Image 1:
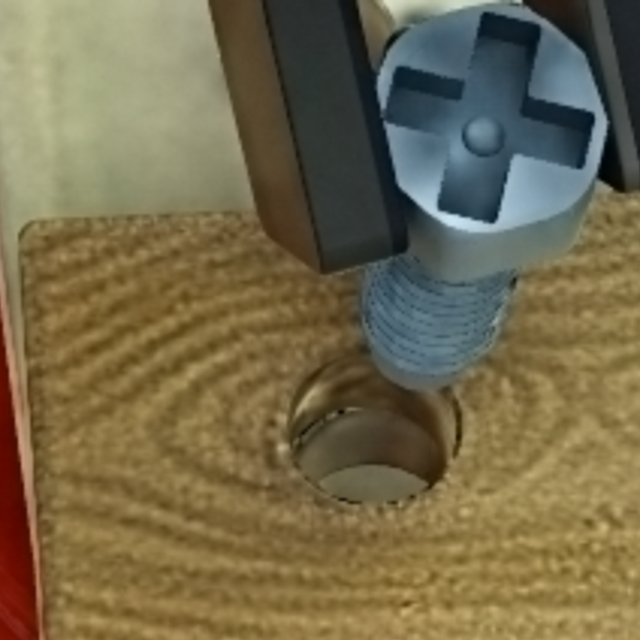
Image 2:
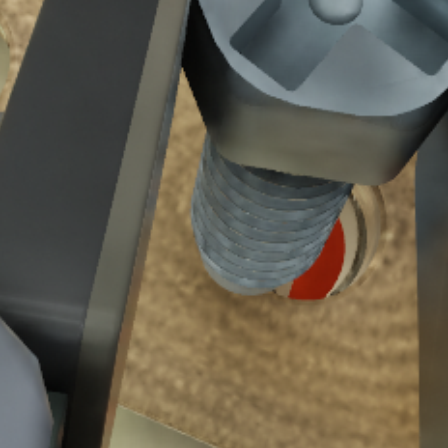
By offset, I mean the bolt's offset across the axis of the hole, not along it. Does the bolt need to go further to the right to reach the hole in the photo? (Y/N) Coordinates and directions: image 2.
Y
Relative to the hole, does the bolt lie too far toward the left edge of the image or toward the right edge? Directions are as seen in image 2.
It lies too far toward the left edge.
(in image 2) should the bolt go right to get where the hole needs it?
yes
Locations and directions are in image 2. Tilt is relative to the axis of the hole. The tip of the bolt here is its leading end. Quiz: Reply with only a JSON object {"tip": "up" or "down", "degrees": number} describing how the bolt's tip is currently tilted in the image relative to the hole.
{"tip": "down", "degrees": 9.8}
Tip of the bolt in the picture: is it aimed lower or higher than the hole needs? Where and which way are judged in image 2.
lower
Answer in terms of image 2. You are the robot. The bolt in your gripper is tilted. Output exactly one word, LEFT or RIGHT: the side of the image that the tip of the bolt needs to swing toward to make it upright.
RIGHT
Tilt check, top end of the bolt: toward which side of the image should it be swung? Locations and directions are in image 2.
Left
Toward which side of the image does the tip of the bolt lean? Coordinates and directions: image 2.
Left
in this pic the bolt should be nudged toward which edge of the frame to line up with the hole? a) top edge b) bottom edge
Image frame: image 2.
a
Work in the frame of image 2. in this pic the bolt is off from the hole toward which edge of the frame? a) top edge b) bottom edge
b
